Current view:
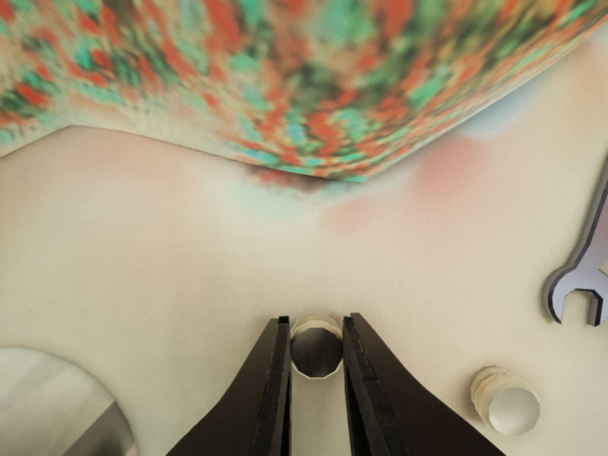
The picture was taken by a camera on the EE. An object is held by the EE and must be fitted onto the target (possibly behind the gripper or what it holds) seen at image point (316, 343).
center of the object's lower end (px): (316, 347)
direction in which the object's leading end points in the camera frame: [0.01, 0.00, 1.00]
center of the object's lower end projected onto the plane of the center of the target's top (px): (315, 342)

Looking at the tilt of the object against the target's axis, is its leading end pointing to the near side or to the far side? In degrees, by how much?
4 degrees to the far side

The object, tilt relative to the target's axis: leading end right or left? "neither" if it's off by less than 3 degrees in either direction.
neither
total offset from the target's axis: 0.2 mm
